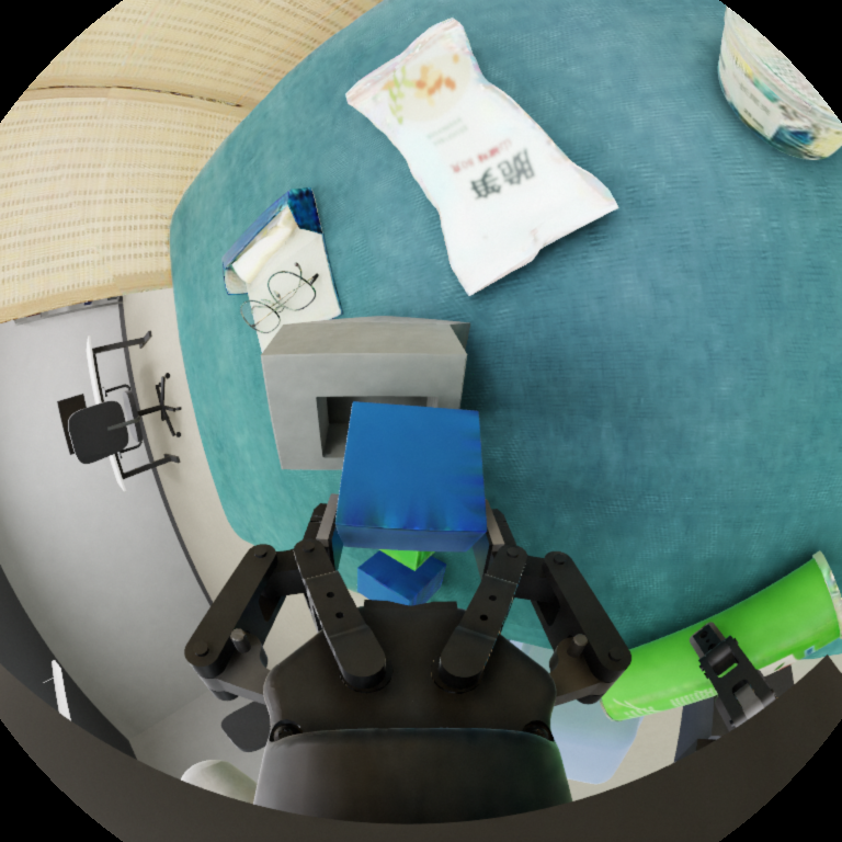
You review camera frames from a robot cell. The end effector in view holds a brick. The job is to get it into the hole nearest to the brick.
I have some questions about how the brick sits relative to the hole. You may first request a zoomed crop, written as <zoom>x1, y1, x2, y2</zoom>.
<zoom>300, 300, 600, 600</zoom>
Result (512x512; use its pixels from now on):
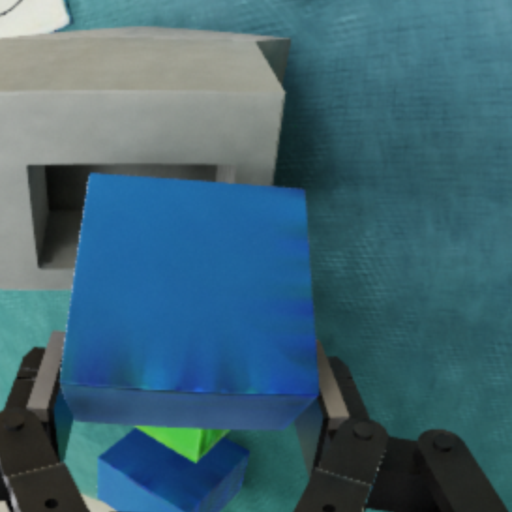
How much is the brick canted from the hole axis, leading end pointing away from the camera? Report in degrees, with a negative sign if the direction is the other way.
-22
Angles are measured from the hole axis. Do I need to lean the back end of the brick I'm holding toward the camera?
Yes.
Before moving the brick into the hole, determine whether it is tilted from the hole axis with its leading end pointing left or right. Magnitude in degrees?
7° right
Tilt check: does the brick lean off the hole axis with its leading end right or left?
Right
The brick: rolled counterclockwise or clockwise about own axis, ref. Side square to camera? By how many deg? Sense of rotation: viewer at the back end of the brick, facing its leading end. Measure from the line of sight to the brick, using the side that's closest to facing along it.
5° clockwise
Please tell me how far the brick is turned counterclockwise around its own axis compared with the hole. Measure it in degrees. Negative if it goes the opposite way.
-2
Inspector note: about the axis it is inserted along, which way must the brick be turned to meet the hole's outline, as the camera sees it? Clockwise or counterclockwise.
counterclockwise
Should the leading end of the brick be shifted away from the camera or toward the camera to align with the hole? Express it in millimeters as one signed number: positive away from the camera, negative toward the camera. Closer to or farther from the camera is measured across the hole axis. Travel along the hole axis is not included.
9
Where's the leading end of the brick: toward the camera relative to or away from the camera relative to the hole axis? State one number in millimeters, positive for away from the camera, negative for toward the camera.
-9
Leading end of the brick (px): [192, 215]
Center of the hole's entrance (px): [131, 219]
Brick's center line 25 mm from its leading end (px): [191, 287]
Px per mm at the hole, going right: 2.9
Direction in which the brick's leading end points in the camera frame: [0.01, -0.83, 0.56]
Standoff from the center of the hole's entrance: 14 mm
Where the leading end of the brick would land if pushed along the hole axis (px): [188, 192]
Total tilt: 23°
